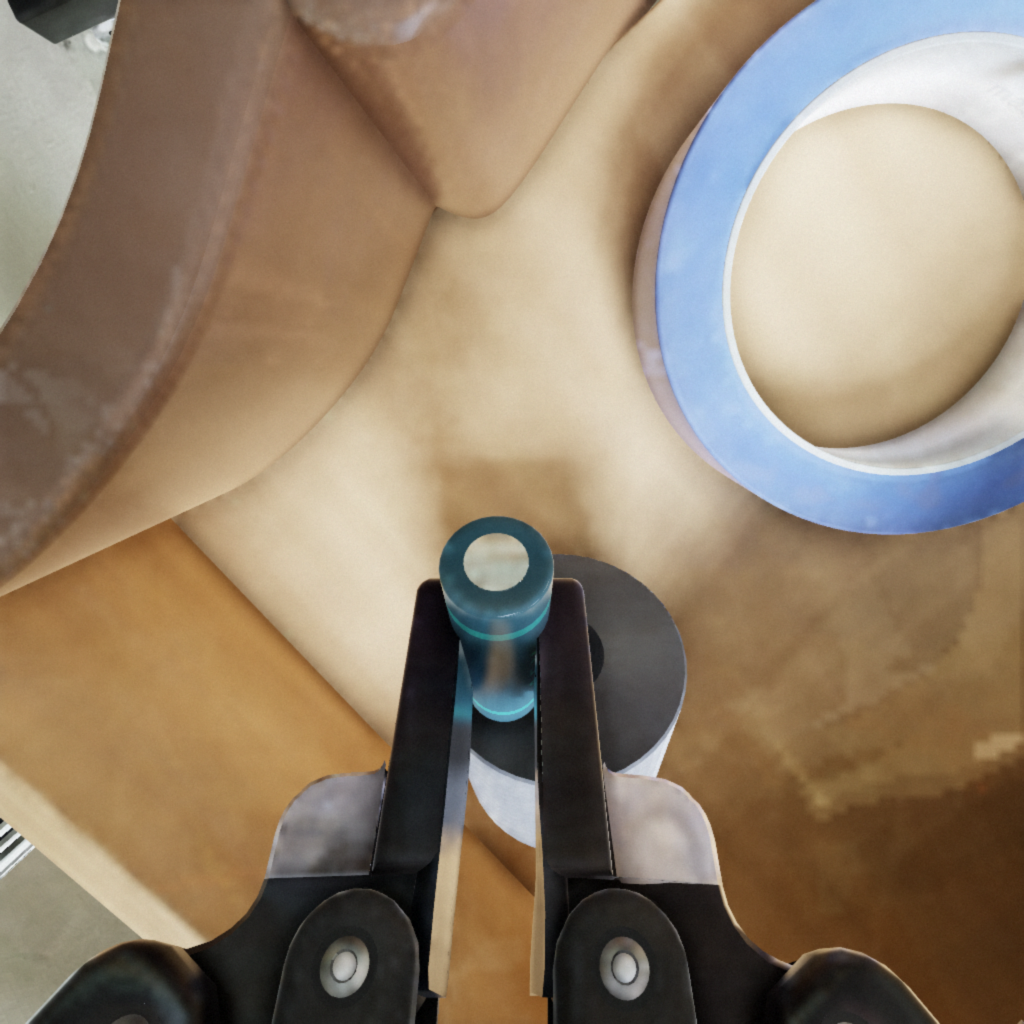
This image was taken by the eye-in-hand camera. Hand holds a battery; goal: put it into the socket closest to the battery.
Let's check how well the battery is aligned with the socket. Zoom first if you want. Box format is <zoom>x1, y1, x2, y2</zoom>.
<zoom>290, 450, 680, 840</zoom>
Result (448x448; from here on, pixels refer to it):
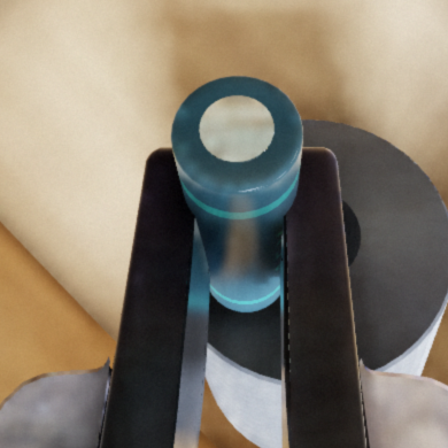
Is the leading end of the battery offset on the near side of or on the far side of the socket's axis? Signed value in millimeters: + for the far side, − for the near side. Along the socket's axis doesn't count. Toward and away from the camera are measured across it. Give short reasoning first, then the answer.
Leading end at [246, 272], socket at [307, 233]
Gap along the axis ≈ 1.5 mm
Pushed straight in, it lands at [247, 276]
Its miss has a component of 36.4 px to the near side
Scale that way ≈ 5.52 px/mm
Offset = 36.4 / 5.52 = 6.6 mm
Answer: -6.6
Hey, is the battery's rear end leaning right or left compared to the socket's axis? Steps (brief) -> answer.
Leading end at [246, 272]
50 mm back along its center line: [236, 129]
If it were straight, that would be at [209, 74]
The difference has a component of 23.9 px right
At about 9.51 px/mm, that's 23.9 / 9.51 = 2.5 mm
Its rear end leans asin(2.5 / 50) = 3° that way, so its leading end points left
Answer: Right
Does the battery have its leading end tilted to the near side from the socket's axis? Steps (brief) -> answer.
If it were straight, the battery would be seen about 25° from end-on
It's seen about 16° from end-on
Its rear end leans 25 - 16 = 9° to the near side, so its leading end points to the far side
Answer: No
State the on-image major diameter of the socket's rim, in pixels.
106 px
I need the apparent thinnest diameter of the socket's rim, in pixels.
96 px
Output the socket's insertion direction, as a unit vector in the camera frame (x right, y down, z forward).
[0.07, 0.65, 0.75]
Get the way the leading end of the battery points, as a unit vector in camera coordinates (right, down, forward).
[0.01, 0.54, 0.84]
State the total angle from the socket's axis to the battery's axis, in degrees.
9 deg
